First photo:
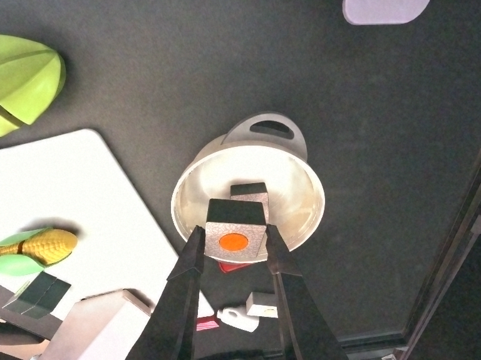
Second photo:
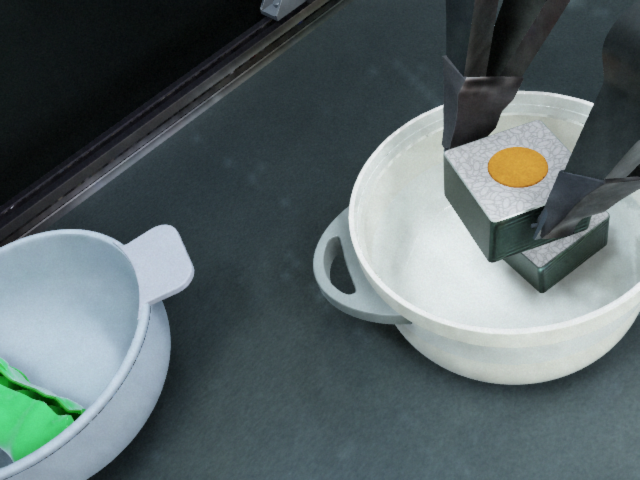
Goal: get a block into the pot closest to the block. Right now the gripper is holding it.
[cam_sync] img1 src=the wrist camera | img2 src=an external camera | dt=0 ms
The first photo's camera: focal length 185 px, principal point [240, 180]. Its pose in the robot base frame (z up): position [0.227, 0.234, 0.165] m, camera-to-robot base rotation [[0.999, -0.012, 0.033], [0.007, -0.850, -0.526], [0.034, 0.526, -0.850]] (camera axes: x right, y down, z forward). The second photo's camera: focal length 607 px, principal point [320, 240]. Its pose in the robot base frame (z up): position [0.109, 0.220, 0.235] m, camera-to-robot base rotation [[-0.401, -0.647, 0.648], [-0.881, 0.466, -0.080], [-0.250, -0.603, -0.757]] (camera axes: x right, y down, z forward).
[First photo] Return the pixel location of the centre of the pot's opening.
[248, 217]

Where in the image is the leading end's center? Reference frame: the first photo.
[233, 217]

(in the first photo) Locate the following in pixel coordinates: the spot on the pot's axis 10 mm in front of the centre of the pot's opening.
[249, 226]

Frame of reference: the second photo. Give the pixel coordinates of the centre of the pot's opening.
[502, 194]

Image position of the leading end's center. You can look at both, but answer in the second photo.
[513, 211]

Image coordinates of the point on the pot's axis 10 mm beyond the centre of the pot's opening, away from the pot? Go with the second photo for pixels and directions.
[501, 175]

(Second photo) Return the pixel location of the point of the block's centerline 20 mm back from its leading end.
[517, 170]

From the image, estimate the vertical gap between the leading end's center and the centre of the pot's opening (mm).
3.3 mm

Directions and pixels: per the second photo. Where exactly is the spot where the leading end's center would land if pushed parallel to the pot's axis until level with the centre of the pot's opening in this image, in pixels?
[513, 217]

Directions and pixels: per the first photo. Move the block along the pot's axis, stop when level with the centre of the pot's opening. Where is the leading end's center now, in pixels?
[233, 214]

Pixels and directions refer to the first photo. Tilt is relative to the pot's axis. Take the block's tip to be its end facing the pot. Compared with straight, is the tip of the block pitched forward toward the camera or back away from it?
The tip is pitched forward toward the camera.

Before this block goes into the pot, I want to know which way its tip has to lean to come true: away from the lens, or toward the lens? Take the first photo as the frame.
Away from the lens

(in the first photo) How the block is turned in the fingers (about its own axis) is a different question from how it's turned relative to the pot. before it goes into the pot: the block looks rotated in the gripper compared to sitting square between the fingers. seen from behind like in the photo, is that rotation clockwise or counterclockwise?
clockwise

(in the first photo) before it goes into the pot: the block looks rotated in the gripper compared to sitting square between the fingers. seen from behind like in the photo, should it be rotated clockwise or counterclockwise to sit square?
counterclockwise

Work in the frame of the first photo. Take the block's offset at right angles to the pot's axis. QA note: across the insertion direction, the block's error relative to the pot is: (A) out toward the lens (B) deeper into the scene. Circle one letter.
A

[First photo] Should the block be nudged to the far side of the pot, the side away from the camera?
Yes
